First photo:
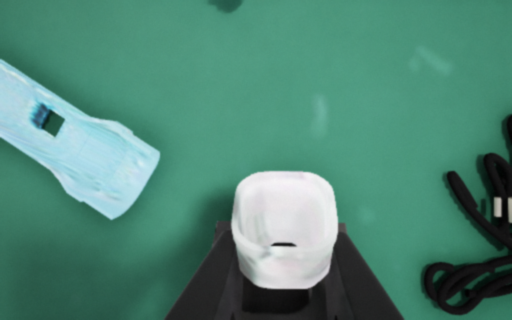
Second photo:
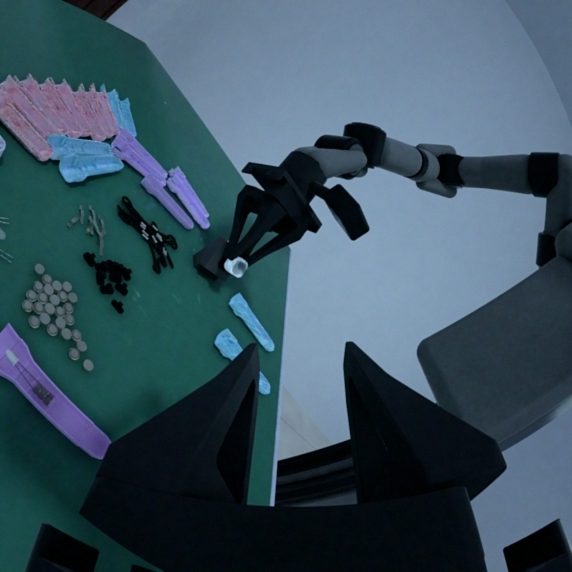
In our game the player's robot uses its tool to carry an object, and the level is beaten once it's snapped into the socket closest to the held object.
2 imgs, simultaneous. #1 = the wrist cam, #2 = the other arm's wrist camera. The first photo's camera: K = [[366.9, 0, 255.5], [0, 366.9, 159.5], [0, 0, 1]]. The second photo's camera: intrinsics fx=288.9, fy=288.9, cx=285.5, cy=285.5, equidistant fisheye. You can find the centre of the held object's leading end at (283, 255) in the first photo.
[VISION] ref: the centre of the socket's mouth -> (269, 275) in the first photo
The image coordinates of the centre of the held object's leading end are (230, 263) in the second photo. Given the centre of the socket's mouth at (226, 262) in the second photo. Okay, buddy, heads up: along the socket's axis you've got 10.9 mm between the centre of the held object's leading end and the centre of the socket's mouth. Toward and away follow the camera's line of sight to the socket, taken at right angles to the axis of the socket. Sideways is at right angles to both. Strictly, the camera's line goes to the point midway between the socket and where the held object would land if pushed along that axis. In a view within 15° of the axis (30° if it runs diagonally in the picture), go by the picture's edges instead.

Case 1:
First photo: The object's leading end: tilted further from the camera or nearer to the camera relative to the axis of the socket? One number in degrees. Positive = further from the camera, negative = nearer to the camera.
8
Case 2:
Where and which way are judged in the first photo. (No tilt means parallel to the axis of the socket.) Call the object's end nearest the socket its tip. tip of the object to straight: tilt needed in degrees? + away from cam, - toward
-8°
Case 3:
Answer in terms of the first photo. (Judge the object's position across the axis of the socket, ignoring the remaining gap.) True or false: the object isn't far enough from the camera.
True
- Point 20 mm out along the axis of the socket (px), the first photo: (268, 216)
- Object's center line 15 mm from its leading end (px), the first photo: (284, 212)
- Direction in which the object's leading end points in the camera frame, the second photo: [-0.71, -0.34, 0.62]
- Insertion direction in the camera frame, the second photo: [-0.63, -0.45, 0.63]
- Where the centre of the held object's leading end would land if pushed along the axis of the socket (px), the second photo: (226, 259)
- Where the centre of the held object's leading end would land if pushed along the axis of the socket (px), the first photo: (283, 285)
